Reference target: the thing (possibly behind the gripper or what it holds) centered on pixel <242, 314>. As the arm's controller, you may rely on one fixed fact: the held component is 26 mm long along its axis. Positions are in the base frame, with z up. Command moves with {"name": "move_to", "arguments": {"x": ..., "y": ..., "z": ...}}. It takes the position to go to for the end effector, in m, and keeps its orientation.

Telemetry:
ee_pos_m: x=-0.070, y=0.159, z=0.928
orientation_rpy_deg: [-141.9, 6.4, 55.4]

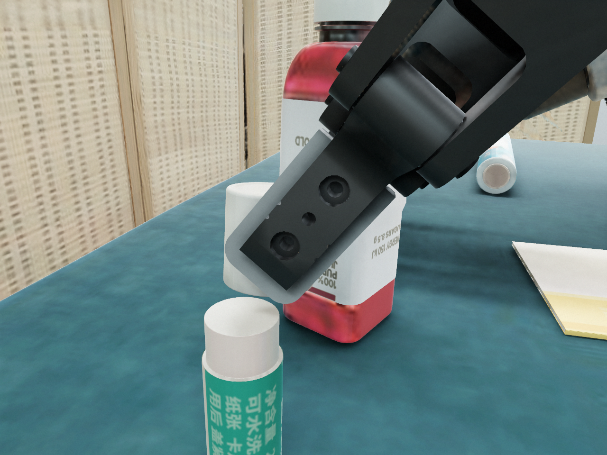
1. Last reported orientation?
[-141.9, 6.4, 55.4]
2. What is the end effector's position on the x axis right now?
-0.070 m
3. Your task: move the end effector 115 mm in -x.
{"name": "move_to", "arguments": {"x": -0.185, "y": 0.159, "z": 0.928}}
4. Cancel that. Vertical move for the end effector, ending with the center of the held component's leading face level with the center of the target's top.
{"name": "move_to", "arguments": {"x": -0.070, "y": 0.159, "z": 0.916}}
